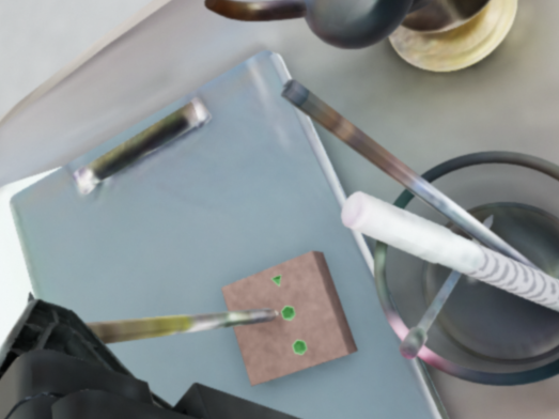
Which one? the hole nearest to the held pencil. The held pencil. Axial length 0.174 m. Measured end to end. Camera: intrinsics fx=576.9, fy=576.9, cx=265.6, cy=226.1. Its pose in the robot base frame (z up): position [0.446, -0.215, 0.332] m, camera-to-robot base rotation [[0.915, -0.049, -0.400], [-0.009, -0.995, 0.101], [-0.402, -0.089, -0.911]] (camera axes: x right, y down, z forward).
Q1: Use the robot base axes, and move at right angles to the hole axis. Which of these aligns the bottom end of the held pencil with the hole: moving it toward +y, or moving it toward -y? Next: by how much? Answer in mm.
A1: -y, 0.1 mm
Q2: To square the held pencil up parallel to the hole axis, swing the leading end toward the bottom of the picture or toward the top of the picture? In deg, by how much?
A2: 0°
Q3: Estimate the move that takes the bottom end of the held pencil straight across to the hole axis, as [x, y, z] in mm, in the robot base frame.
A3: [1.8, -0.1, 0.0]
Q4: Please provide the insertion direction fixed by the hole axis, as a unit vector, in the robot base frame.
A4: [0.00, 0.00, -1.00]
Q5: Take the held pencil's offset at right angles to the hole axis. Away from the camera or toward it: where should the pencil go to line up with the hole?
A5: Toward it
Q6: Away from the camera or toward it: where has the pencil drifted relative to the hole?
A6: Away from it
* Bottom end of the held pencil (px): x=280, y=313
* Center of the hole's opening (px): x=288, y=313
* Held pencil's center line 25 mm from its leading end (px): x=261, y=315
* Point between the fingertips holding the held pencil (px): x=41, y=326
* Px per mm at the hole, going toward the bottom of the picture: 1.8
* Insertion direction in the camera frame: [0.40, 0.09, 0.91]
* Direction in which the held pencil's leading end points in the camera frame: [0.40, 0.10, 0.91]
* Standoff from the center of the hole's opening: 7.8 mm
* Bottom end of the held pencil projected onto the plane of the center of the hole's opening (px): x=285, y=312
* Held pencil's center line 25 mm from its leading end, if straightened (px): x=261, y=315
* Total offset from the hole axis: 1.8 mm
